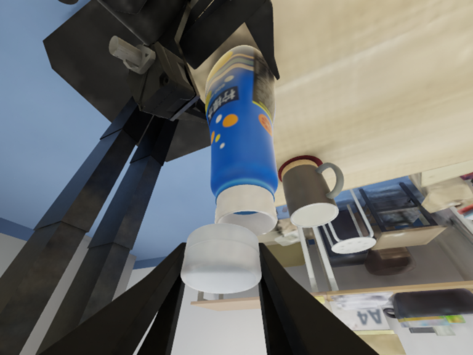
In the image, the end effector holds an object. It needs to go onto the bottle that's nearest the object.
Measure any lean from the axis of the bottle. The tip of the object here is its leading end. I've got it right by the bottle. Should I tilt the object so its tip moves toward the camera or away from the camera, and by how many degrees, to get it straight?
Tip toward the camera, 8.2°

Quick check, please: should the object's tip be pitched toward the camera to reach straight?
Yes

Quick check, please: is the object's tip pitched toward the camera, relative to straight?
No

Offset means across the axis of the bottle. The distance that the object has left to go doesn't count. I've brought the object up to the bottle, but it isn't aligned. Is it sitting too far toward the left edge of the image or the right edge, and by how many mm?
The left edge, 13.1 mm

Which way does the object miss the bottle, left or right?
left

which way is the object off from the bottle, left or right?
left

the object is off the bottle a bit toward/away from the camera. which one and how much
away, 11.0 mm
